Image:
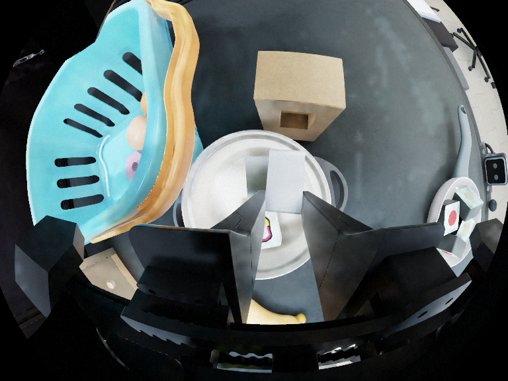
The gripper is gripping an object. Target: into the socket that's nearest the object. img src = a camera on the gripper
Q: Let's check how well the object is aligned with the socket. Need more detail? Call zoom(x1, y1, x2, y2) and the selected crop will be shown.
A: zoom(190, 50, 360, 220)
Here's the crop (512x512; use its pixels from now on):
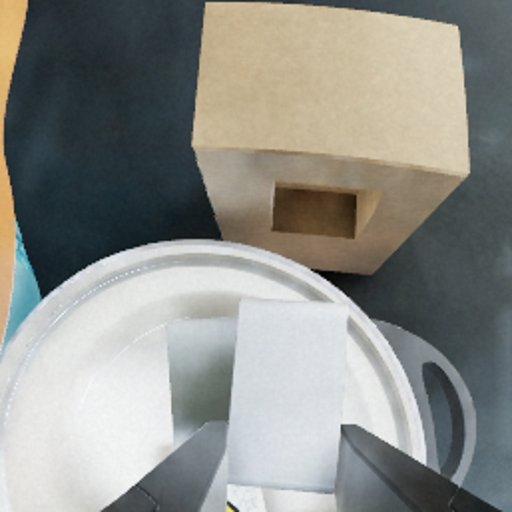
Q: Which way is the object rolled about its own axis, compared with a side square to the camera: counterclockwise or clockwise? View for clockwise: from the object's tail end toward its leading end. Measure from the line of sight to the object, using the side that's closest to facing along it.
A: Counterclockwise
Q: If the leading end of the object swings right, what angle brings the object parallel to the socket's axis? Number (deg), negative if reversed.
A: 0
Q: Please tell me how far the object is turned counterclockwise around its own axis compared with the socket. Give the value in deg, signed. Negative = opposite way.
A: 6
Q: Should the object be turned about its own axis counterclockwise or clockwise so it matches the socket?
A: Clockwise
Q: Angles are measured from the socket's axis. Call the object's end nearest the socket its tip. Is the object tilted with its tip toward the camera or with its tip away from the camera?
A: It's tilted 6° with its tip away from the camera.
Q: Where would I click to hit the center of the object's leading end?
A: (297, 319)
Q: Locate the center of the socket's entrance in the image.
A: (320, 213)
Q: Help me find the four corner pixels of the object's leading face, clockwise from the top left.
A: (239, 294), (348, 301), (340, 338), (258, 333)
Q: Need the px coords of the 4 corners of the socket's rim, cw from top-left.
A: (270, 181), (386, 192), (357, 239), (269, 231)
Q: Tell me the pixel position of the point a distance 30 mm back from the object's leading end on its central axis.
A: (286, 454)
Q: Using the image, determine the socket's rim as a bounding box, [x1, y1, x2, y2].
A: [269, 181, 386, 239]
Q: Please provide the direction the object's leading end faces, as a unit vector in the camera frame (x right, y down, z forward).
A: [0.09, -1.00, 0.03]
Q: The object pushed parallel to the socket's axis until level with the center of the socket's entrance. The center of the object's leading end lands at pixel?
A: (303, 212)
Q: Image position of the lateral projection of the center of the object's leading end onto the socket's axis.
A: (314, 320)
